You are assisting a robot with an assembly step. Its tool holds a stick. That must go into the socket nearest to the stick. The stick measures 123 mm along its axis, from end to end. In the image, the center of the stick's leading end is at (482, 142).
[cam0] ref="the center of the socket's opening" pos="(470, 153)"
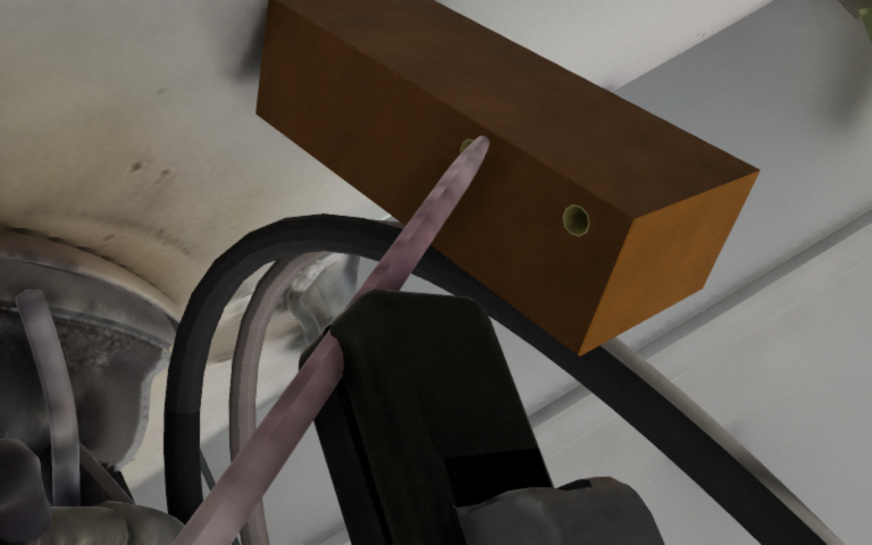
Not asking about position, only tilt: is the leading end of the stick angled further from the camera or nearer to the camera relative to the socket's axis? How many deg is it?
Further, 21 degrees

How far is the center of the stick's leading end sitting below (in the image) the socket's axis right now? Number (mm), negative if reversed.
-1.4

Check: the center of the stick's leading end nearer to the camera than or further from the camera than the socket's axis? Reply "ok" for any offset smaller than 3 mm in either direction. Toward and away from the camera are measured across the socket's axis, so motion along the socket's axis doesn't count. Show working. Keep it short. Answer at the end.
Leading end at (482, 142), socket at (470, 153)
Gap along the axis ≈ 3.6 mm
Pushed straight in, it lands at (495, 139)
Its miss has a component of 27.3 px nearer to the camera
Scale that way ≈ 4.04 px/mm
Offset = 27.3 / 4.04 = 6.8 mm
Answer: Nearer

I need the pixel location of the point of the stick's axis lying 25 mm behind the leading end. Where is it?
(438, 206)

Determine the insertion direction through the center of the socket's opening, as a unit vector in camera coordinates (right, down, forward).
[0.70, -0.25, 0.67]

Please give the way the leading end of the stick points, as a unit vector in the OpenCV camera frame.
[0.32, -0.52, 0.79]

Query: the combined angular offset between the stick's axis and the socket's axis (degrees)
28 degrees
